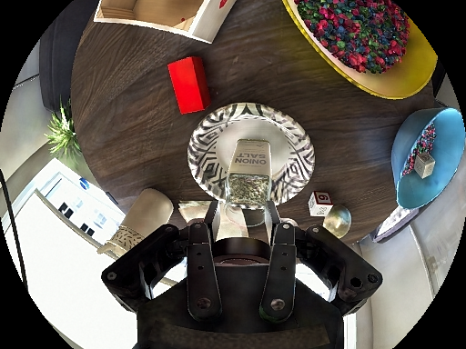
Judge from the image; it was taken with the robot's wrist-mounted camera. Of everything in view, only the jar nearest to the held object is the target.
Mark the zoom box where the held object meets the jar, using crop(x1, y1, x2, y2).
crop(200, 160, 320, 280)
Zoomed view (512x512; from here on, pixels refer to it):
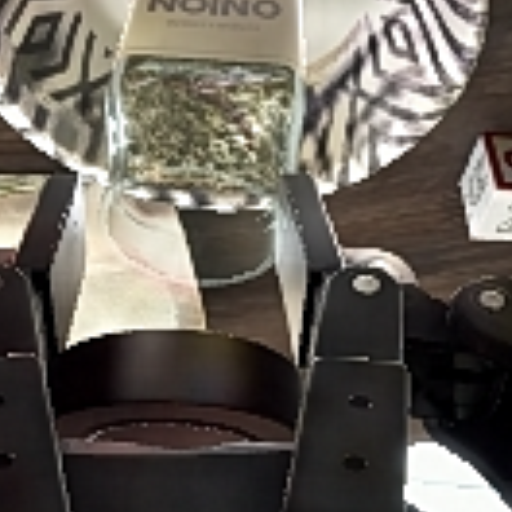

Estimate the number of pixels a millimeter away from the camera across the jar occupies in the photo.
3.0

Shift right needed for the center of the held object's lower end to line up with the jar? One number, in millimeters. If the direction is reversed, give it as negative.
-0.8

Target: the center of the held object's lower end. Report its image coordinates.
(173, 388)

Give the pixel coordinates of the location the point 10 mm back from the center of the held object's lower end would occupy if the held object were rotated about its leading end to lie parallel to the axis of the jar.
(165, 440)

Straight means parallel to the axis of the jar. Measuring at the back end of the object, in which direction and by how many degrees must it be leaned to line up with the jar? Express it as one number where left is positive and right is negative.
+5.1°

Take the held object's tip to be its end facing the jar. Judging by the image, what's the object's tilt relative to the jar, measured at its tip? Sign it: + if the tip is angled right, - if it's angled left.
-5.1°

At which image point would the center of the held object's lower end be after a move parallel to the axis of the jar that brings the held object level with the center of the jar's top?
(195, 240)

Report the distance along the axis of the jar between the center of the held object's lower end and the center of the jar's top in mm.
33.1 mm

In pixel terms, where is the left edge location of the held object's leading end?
(47, 377)

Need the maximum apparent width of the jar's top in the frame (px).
192

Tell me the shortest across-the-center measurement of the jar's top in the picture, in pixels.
116

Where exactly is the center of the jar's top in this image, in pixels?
(192, 232)
